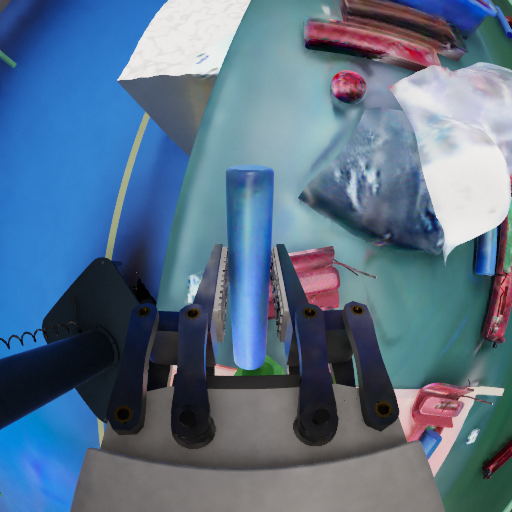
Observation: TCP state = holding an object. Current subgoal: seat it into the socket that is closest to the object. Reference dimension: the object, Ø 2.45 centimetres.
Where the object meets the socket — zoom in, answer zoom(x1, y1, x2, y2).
zoom(160, 240, 320, 400)
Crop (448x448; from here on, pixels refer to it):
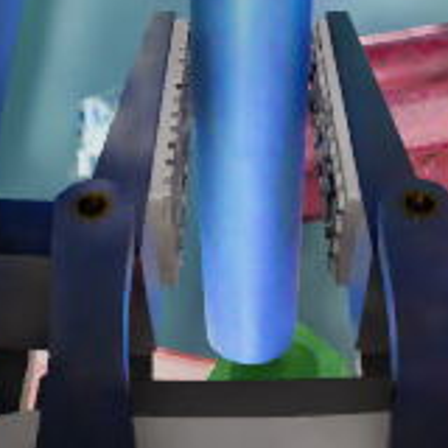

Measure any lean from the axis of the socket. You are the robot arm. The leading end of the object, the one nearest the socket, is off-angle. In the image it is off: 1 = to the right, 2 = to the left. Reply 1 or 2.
2

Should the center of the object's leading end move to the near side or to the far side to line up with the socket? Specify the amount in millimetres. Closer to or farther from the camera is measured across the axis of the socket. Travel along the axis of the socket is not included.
11 mm to the near side

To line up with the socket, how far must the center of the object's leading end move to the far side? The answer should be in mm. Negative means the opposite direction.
-11

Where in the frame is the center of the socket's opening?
(273, 374)

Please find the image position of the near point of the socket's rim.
(284, 410)

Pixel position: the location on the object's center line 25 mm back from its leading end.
(250, 273)

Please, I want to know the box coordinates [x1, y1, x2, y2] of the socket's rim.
[228, 338, 320, 411]

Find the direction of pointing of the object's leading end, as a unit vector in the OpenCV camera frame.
[-0.01, 0.88, 0.47]

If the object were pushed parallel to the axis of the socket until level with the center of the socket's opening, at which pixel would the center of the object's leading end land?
(254, 347)

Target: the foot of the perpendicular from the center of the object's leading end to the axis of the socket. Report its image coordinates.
(270, 361)
